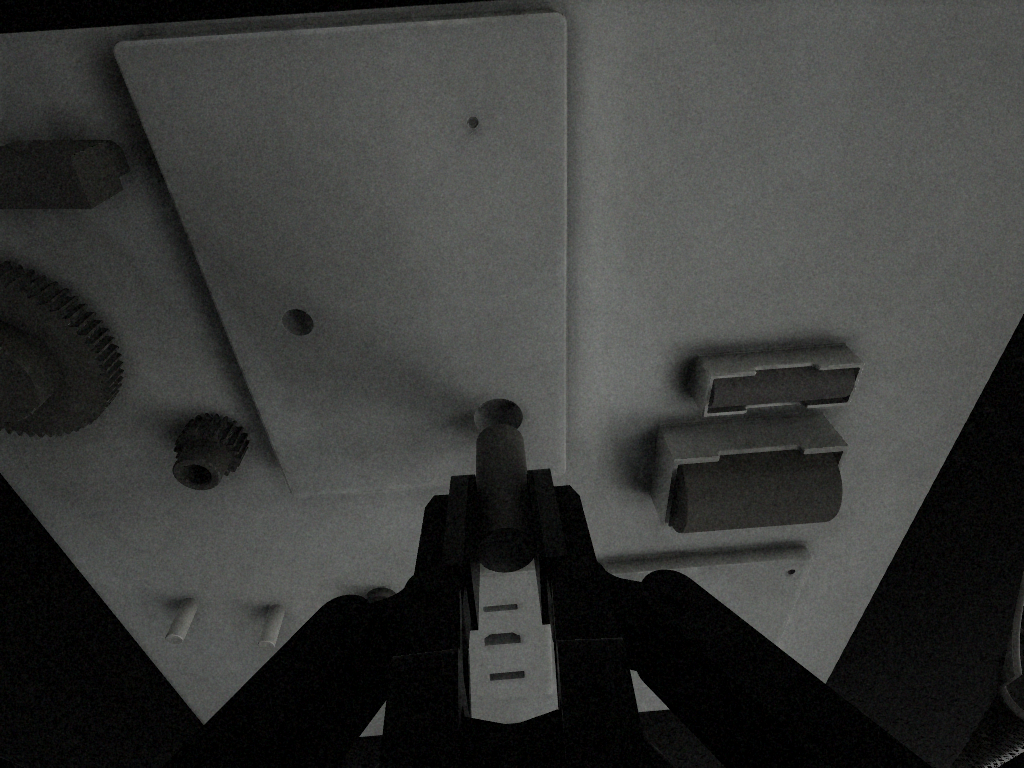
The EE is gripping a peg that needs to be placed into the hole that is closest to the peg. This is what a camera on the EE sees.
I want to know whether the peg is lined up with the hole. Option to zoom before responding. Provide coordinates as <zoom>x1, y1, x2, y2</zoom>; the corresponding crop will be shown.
<zoom>380, 380, 650, 650</zoom>
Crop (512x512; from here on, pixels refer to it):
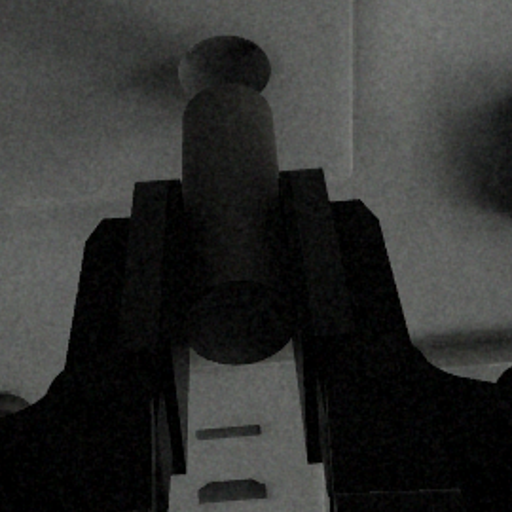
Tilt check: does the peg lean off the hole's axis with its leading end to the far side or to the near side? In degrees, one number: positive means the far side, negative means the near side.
+6.2
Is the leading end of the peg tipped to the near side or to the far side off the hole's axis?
Far side
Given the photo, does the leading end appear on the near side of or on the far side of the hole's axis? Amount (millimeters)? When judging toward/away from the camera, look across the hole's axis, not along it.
1.8 mm to the far side
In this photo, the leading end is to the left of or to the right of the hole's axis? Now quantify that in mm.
0.0 mm
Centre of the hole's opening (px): (224, 72)
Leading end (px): (227, 119)
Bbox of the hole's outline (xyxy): [179, 36, 269, 106]
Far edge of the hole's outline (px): (226, 107)
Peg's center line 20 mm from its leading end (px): (231, 191)
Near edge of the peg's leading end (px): (225, 81)
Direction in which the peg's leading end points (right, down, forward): [-0.05, -0.49, 0.87]
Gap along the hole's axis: 11.1 mm
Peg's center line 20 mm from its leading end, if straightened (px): (233, 201)
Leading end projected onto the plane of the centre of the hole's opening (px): (225, 79)
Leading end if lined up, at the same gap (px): (227, 111)
